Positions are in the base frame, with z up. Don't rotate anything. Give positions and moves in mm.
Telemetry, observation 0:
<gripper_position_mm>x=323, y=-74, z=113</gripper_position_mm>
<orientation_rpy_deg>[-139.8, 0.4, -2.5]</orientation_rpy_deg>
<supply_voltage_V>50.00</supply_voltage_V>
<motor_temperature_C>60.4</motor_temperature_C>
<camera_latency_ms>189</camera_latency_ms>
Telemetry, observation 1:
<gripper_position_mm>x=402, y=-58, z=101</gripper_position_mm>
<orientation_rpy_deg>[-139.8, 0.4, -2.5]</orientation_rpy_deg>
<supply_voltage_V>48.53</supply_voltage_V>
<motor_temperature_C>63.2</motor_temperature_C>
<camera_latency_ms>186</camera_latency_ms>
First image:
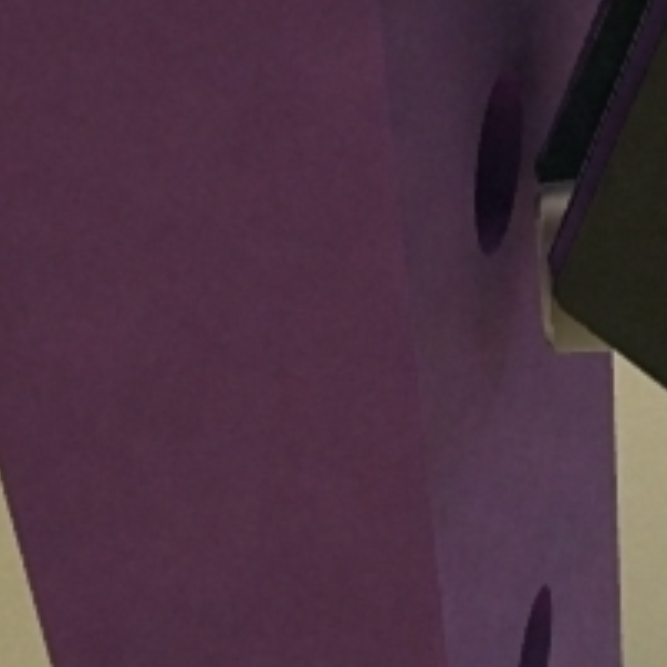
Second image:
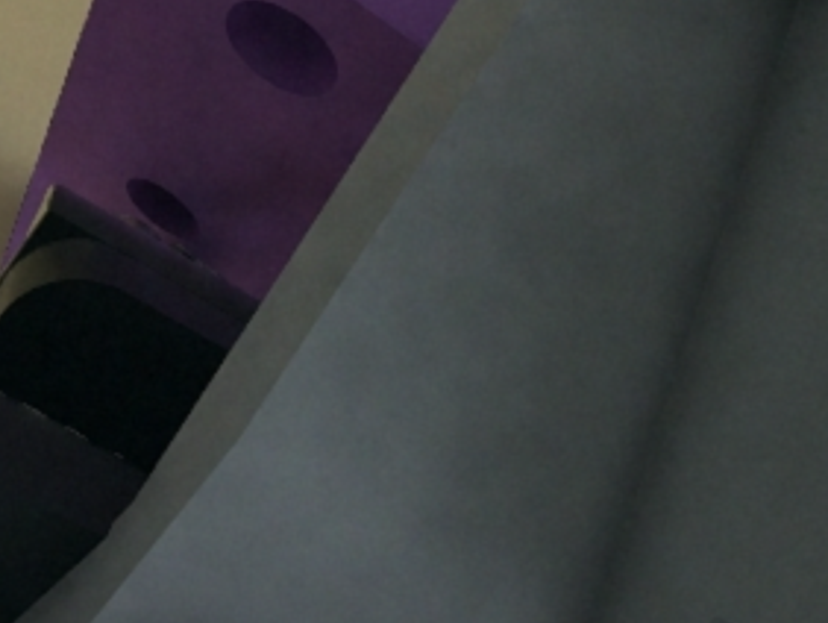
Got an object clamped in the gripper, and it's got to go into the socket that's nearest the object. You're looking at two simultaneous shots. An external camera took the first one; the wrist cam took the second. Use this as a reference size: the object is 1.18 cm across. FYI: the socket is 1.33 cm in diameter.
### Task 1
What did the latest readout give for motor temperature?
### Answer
63.2 C
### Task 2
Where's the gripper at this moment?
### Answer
x=402, y=-58, z=101
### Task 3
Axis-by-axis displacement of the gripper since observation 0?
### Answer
x=79, y=16, z=-12
